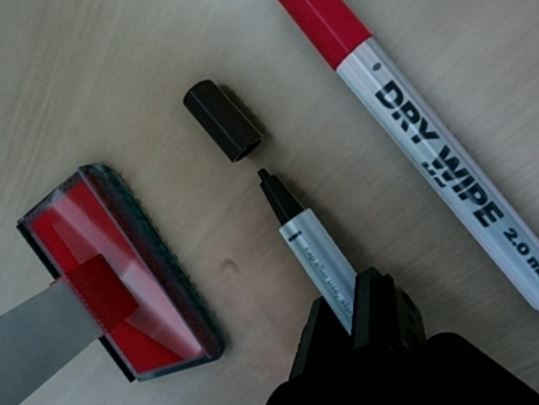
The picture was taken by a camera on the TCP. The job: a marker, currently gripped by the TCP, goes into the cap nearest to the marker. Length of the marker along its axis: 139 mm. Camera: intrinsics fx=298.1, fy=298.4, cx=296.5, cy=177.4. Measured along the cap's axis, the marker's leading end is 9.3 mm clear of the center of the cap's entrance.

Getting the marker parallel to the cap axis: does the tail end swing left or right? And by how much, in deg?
right, 6°
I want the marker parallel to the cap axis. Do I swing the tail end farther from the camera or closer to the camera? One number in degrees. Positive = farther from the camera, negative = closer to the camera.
11
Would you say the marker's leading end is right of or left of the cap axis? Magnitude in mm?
left, 1.7 mm
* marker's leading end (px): [260, 170]
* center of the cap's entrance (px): [248, 150]
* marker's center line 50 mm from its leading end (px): [330, 271]
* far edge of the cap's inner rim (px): [250, 152]
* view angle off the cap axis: 81°
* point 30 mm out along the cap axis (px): [296, 204]
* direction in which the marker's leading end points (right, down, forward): [-0.57, -0.80, 0.18]
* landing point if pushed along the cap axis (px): [246, 153]
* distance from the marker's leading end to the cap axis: 3.4 mm
